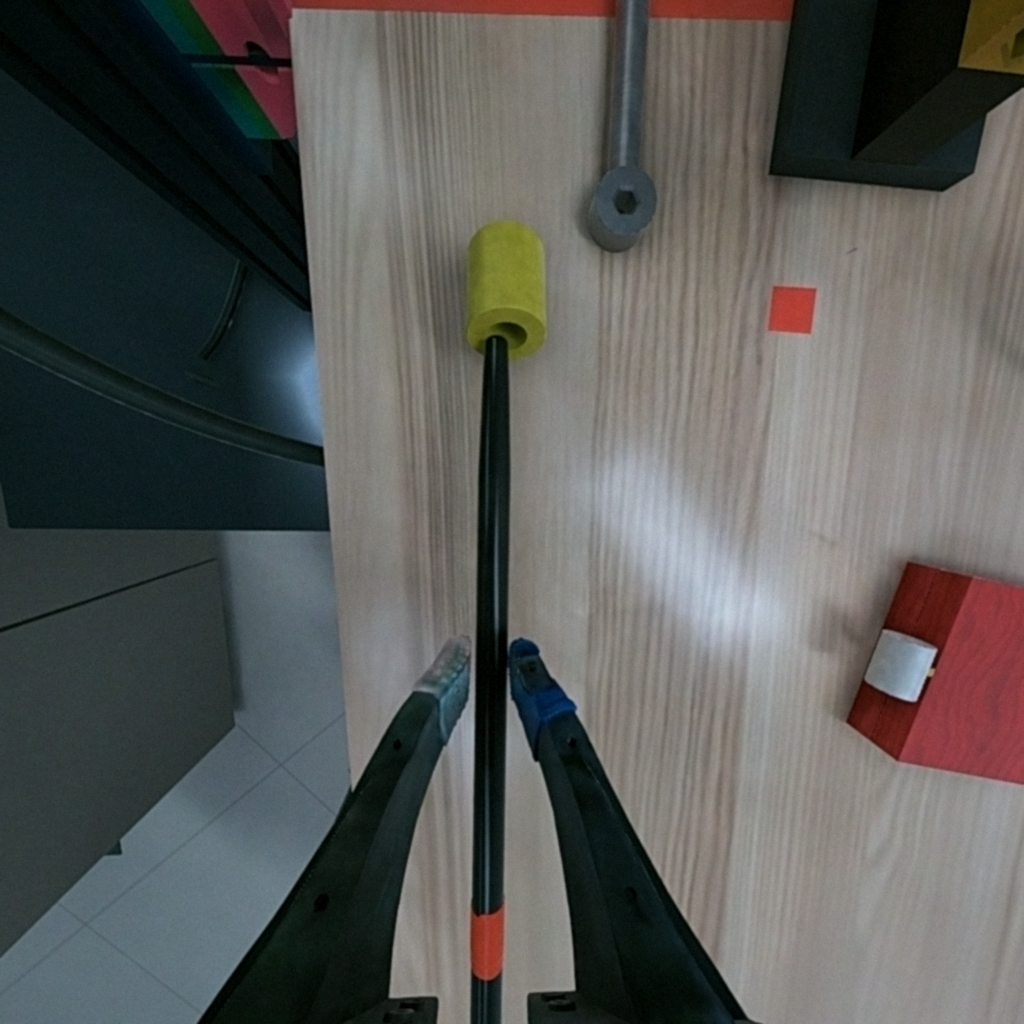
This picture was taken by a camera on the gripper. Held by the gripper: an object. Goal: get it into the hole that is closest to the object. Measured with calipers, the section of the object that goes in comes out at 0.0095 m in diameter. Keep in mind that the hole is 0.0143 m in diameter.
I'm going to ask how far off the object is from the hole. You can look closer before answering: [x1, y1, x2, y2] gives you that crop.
[420, 300, 570, 450]
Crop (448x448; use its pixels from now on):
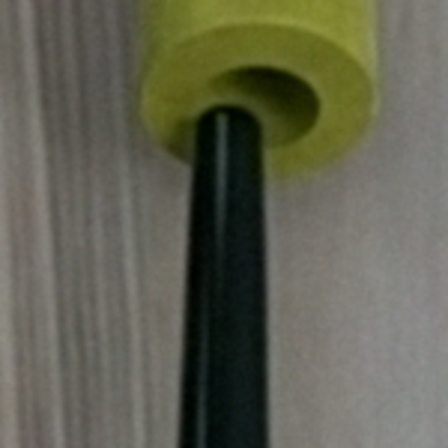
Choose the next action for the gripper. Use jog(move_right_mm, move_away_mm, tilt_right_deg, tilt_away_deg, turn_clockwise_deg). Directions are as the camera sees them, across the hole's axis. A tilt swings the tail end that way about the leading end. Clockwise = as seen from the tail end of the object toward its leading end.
jog(3.2, 0.1, 1, -12, 0)
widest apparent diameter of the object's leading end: 68 px
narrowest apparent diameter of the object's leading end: 32 px
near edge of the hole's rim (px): [258, 65]
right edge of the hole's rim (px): [320, 111]
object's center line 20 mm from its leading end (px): [226, 290]
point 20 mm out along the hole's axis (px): [258, 273]
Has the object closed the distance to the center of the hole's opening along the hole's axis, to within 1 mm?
yes
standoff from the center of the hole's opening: 0 mm
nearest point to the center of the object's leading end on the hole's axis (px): [257, 112]
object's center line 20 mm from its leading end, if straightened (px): [229, 275]
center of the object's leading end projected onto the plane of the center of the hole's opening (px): [229, 109]
